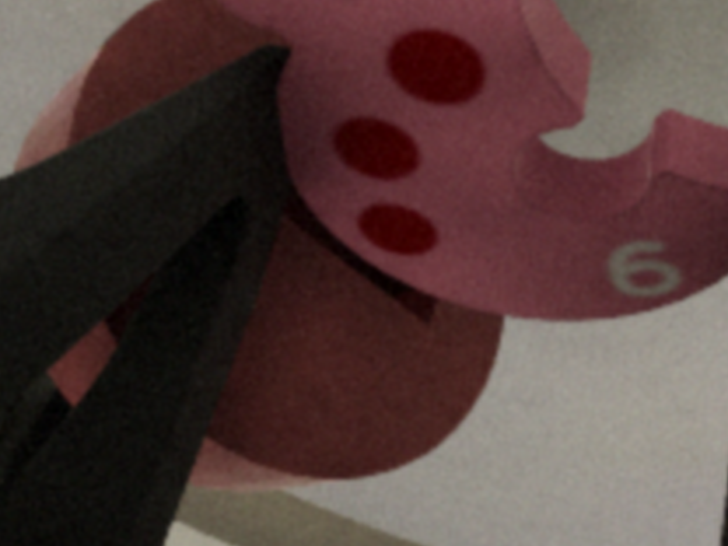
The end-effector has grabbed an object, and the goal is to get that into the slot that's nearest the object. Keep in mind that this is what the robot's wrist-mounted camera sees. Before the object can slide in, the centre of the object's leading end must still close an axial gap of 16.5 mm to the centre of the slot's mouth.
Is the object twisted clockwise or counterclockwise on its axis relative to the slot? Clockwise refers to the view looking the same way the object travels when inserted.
Counterclockwise
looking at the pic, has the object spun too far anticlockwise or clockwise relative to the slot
anticlockwise
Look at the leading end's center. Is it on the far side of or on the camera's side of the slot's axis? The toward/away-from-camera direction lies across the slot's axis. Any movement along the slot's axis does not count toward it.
Camera's side
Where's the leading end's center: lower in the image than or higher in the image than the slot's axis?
Lower
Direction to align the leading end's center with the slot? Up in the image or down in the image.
Up
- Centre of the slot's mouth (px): [321, 211]
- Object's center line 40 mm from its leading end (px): [661, 77]
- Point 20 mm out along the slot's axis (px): [421, 156]
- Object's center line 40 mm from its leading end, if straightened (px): [660, 73]
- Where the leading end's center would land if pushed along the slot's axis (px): [286, 268]
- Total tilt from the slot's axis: 1°
